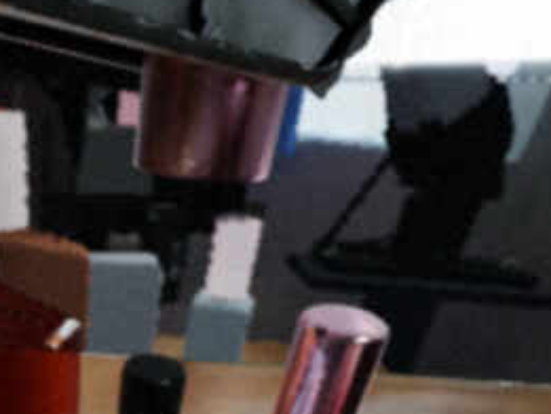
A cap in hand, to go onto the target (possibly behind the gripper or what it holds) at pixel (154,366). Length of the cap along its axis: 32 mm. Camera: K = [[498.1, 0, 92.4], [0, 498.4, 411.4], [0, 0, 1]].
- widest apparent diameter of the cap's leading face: 135 px
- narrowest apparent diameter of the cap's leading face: 18 px
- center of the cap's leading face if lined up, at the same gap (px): (181, 170)

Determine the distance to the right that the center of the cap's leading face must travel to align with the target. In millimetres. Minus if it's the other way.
-2.6

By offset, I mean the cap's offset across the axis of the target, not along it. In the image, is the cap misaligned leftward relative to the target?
No
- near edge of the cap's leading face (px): (199, 180)
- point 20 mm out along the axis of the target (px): (170, 249)
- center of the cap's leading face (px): (199, 170)
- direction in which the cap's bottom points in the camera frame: [-0.06, 0.83, 0.55]
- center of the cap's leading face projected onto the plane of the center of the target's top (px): (169, 364)
